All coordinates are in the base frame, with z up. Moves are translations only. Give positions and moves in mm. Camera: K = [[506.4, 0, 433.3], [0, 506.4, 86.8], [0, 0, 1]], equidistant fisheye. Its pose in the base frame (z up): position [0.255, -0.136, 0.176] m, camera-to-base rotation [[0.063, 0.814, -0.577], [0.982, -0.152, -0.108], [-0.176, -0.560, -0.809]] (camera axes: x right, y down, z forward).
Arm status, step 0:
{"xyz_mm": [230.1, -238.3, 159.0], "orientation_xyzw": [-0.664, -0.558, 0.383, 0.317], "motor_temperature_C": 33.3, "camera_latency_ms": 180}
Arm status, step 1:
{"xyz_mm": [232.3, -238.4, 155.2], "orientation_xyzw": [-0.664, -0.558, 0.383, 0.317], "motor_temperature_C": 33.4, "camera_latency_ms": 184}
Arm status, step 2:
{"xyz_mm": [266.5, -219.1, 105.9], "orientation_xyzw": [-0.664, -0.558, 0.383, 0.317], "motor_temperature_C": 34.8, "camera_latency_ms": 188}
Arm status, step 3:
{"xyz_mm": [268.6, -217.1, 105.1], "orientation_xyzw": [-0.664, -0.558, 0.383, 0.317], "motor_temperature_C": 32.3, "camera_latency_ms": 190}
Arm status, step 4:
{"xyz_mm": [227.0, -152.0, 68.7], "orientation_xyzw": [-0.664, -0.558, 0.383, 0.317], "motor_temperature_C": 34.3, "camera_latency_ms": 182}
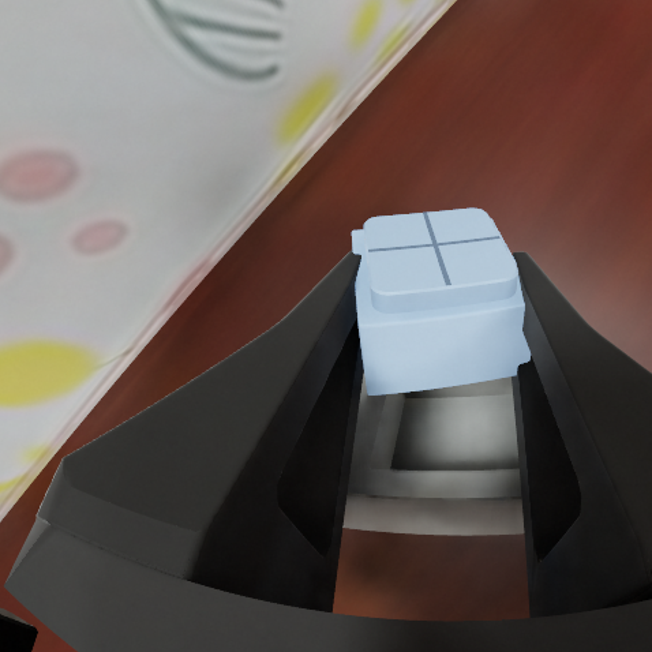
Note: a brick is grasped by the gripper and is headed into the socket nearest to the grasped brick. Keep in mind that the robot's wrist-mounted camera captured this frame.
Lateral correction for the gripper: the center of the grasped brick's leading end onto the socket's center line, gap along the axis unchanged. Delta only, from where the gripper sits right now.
[5.4, 0.1, 4.3]
